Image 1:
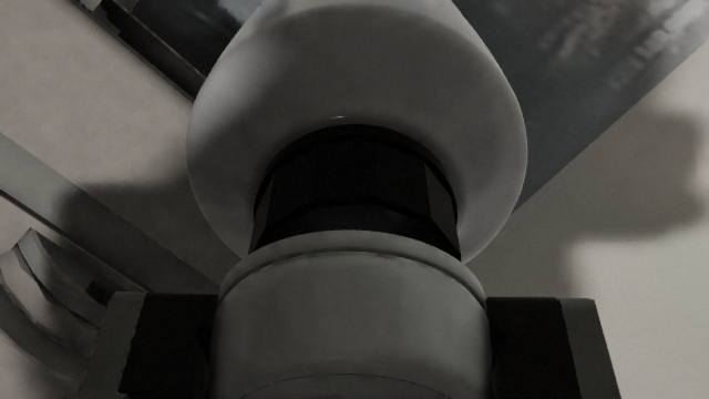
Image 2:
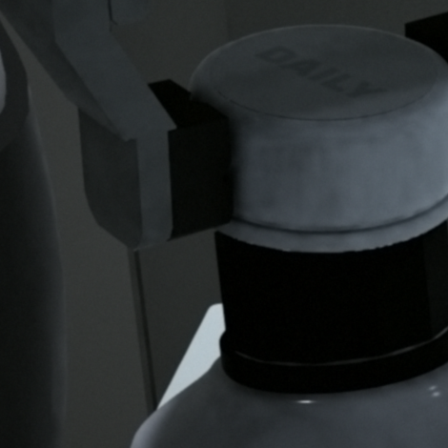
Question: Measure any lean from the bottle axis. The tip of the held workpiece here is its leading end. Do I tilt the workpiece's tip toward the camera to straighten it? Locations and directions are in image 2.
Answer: Yes.

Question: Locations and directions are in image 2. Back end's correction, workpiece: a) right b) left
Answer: b

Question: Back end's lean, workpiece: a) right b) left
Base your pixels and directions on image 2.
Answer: a

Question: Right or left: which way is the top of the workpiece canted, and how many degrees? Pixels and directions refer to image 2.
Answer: Right, 5 degrees
